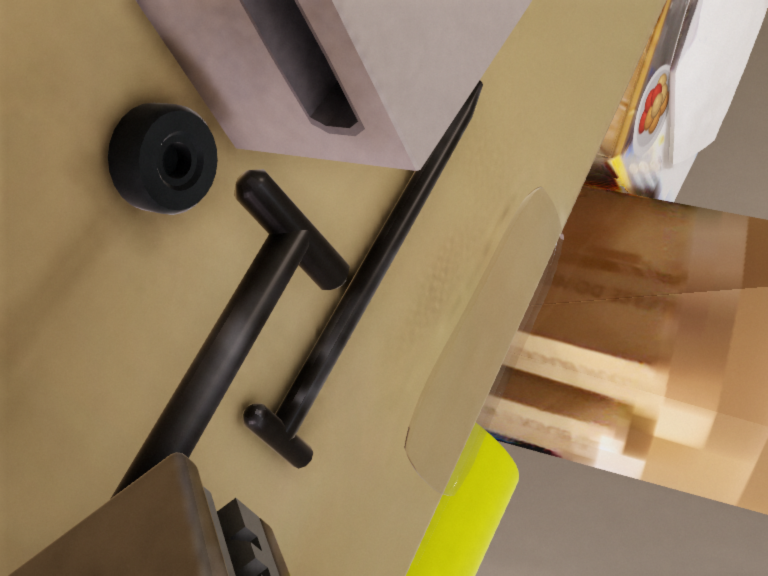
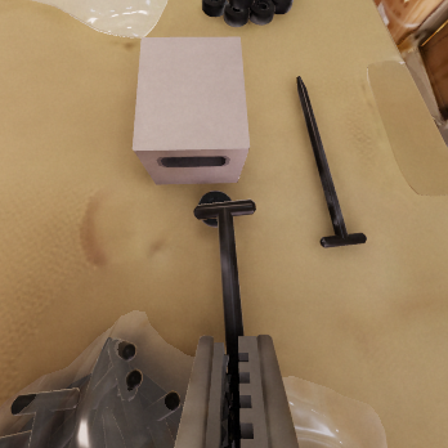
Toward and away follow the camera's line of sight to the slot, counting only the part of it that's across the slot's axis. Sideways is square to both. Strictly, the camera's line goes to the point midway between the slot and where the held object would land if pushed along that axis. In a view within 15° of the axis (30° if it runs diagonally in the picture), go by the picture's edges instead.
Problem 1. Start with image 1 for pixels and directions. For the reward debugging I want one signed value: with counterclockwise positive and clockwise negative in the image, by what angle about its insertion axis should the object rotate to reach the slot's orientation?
-10°

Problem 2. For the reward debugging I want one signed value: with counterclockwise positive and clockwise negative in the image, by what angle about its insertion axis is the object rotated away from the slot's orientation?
10°

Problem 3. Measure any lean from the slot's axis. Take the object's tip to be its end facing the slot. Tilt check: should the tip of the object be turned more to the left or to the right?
right

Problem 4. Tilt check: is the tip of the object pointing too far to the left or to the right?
left

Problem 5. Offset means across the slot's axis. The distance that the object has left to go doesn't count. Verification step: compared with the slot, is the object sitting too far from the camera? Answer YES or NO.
YES

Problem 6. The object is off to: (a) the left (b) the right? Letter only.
b

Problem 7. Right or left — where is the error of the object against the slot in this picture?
Right

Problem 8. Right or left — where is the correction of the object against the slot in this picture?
Left

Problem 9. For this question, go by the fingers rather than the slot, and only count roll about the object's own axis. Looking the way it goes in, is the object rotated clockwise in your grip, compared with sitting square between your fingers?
No

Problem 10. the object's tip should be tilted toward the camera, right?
yes

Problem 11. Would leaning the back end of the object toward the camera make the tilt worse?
Yes

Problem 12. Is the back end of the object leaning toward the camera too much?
Yes
